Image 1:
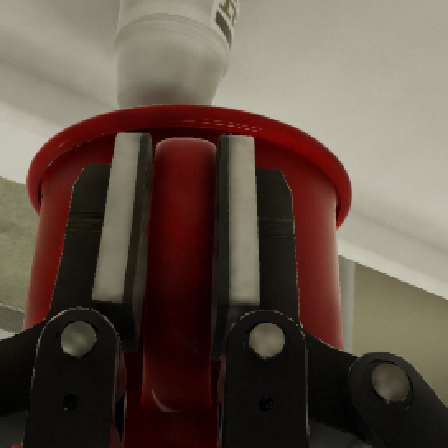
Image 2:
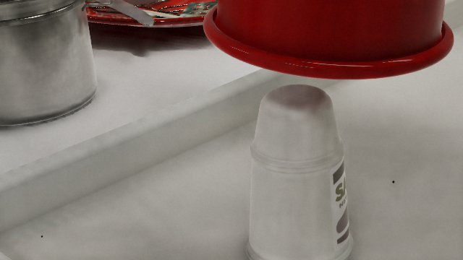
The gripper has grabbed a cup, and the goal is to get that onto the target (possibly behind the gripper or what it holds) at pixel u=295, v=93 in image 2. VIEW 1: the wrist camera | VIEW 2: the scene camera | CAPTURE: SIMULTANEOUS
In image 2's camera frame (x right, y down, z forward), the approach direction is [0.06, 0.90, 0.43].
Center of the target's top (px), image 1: [160, 119]
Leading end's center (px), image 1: [189, 192]
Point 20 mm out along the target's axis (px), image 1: [149, 175]
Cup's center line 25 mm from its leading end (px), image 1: [185, 272]
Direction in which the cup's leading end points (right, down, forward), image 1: [0.03, -0.86, 0.52]
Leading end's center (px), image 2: [326, 35]
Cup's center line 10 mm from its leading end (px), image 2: [328, 9]
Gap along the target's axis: 0.0241 m
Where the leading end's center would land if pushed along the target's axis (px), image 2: [327, 94]
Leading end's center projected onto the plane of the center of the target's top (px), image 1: [199, 123]

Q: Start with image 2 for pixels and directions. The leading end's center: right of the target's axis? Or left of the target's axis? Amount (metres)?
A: Right, 0.0121 m

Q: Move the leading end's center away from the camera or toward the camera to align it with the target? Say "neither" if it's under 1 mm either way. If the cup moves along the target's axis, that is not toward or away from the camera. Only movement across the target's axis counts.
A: Away

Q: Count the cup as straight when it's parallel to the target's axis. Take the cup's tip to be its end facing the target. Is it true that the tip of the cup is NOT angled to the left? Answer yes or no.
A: no
